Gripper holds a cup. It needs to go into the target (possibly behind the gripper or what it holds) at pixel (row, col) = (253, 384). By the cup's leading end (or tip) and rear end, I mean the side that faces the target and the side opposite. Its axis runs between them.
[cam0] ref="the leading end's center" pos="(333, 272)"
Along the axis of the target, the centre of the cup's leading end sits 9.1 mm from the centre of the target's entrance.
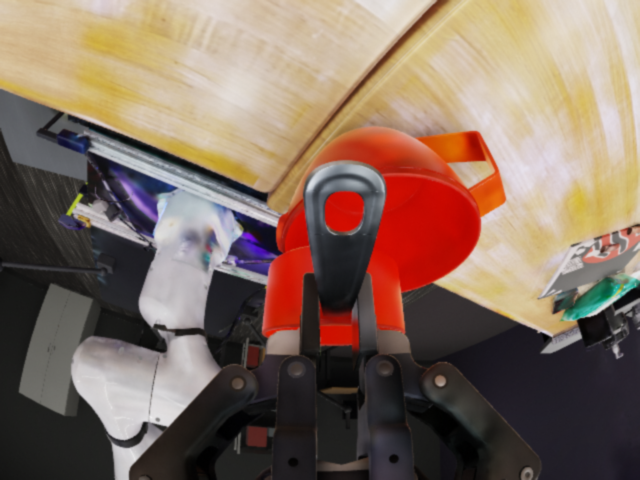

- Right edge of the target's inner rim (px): (474, 244)
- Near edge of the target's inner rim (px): (386, 176)
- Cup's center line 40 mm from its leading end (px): (333, 330)
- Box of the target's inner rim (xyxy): [285, 176, 478, 295]
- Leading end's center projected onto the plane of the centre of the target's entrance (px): (333, 260)
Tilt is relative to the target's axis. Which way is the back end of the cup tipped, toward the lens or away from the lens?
Away from the lens
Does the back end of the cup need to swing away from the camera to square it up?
No
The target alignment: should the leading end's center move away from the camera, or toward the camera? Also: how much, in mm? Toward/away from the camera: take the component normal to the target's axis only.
Toward, 4.1 mm
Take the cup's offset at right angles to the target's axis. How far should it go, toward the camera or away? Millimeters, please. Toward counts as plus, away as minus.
+4.1 mm
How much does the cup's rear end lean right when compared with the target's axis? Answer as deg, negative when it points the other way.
-2
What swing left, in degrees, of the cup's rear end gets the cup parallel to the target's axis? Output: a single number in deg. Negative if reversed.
-2
